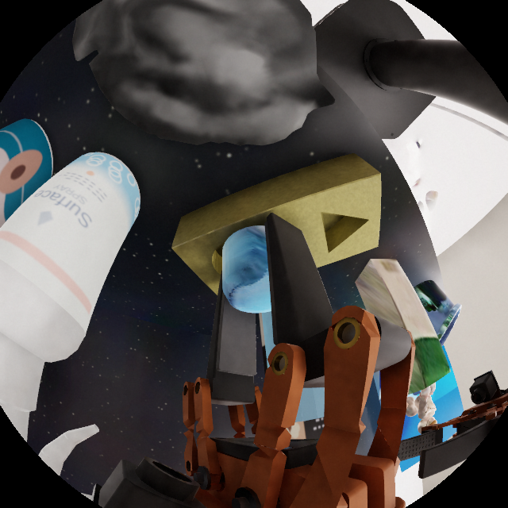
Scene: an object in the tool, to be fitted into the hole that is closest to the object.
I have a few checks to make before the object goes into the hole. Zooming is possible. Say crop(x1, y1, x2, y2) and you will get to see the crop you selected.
crop(160, 170, 310, 320)
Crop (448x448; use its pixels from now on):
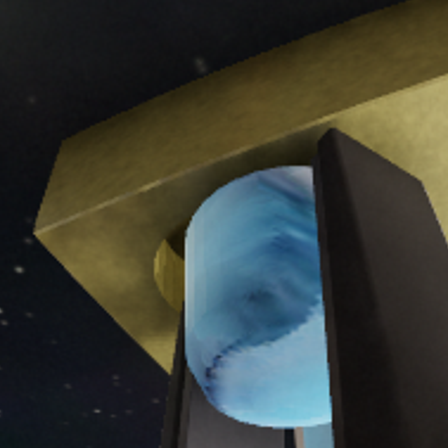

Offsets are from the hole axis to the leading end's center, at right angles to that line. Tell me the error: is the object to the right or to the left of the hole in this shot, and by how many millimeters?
To the right, 7.5 millimeters

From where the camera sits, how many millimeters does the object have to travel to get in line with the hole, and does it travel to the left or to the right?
7.5 mm, to the left

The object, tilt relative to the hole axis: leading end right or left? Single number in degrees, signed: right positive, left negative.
-1

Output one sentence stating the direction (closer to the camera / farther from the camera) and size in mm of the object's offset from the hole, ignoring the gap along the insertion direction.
The object is 11.5 mm closer to the camera.

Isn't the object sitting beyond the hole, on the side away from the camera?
No

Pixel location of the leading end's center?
(286, 245)

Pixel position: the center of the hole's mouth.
(251, 273)

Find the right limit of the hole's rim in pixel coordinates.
(347, 265)

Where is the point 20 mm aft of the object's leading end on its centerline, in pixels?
(298, 329)

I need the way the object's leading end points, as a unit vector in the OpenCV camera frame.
[-0.10, -0.72, 0.68]

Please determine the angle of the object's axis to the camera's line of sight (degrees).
46

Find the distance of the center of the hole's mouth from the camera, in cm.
12.8 cm

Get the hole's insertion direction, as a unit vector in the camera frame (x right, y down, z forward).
[-0.07, -0.71, 0.70]

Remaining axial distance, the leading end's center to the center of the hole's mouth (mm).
4.0 mm

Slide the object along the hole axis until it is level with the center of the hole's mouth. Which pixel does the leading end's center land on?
(284, 231)

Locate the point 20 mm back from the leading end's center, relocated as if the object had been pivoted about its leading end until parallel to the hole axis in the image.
(296, 328)

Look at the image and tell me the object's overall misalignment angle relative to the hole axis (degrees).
2
